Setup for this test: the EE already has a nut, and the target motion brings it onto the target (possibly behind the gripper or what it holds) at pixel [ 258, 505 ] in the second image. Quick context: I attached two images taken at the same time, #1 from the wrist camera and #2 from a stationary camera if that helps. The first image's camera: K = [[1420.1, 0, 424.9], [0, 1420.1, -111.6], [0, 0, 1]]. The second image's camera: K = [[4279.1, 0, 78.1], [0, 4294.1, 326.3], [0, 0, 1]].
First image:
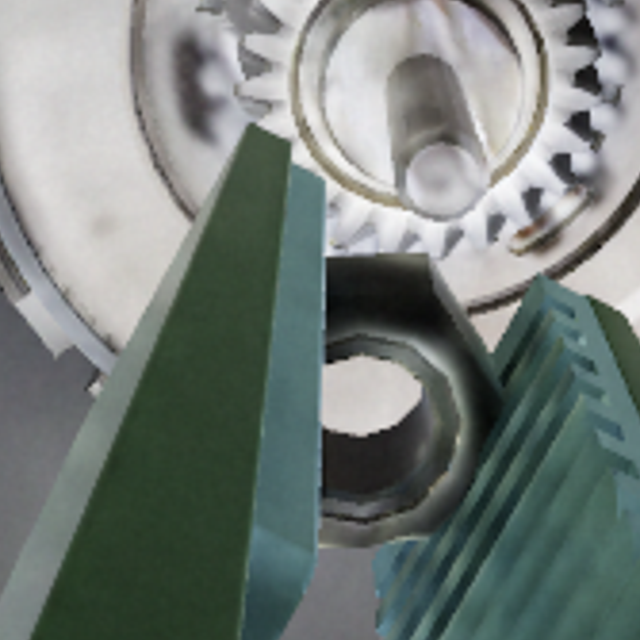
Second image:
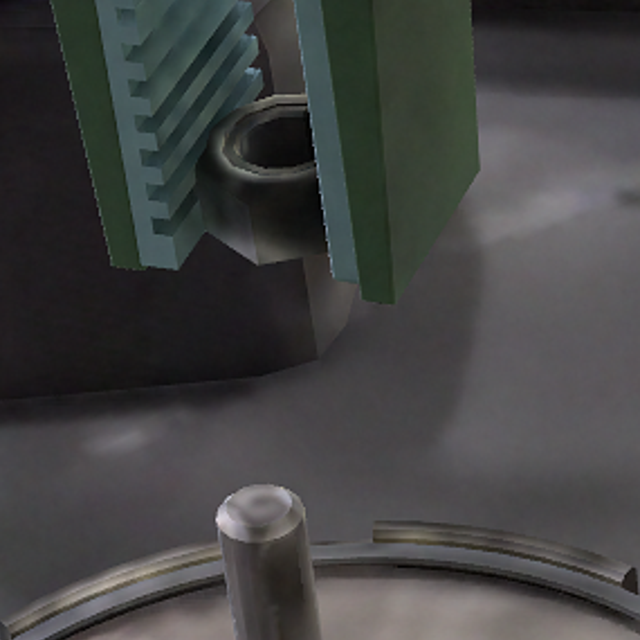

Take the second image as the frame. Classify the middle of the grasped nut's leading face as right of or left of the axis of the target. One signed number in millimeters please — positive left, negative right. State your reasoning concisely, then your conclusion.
Leading end at [295, 208], target at [258, 505]
Gap along the axis ≈ 33.9 mm
Pushed straight on, it lands at [331, 473]
Its miss has a component of 77.1 px right
Scale that way ≈ 9.66 px/mm
Offset = 77.1 / 9.66 = 8.0 mm
Final answer: -8.0
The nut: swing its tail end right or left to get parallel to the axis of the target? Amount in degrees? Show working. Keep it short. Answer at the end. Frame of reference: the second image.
Leading end at [295, 208]
10 mm back along its center line: [282, 125]
If it were straight, that would be at [284, 125]
The difference has a component of 1.3 px left
At about 10.23 px/mm, that's 1.3 / 10.23 = 0.1 mm
Its tail end leans asin(0.1 / 10) = 1° that way, so its leading end points right
Final answer: right, 1 deg
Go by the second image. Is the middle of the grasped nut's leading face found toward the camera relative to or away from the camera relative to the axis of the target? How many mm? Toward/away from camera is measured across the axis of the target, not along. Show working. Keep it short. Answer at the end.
The second image: leading end at [295, 208], target at [258, 505]
The first image: leading end at [359, 371], target at [442, 179]
Let g be the gap along the axis, d the offset away from the second image's camera, and s the offset to the right in the second image
s ≈ 8.0 mm
In the second image it looks 28.5 mm out along the axis: 0.78 g + 0.63 d - 0.01 s = 28.5
In the first image it looks 11.5 mm out along the axis: 0.3 g + 0.93 d - 0.23 s = 11.5
Solving: g = 33.9 mm, d = 3.4 mm
Final answer: away, 3.4 mm
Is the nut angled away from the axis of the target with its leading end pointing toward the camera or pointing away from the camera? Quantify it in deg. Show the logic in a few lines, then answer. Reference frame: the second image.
Leading end at [295, 208]
10 mm back along its center line: [282, 125]
If it were straight, that would be at [284, 125]
The difference has a component of 0.8 px away from the camera
At about 5.74 px/mm, that's 0.8 / 5.74 = 0.1 mm
Its tail end leans asin(0.1 / 10) = 1° that way, so its leading end points toward the camera
Final answer: toward, 1 deg
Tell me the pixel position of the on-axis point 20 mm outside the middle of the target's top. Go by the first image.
[459, 253]
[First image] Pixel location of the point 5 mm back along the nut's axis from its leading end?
[361, 404]
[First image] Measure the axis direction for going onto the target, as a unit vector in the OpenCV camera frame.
[-0.05, -0.09, 0.99]
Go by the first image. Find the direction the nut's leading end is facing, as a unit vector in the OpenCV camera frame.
[-0.07, -0.11, 0.99]
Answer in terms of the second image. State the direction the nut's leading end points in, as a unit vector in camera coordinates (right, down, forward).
[0.15, 0.80, 0.58]
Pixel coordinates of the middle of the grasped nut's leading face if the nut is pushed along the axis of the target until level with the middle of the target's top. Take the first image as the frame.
[356, 214]
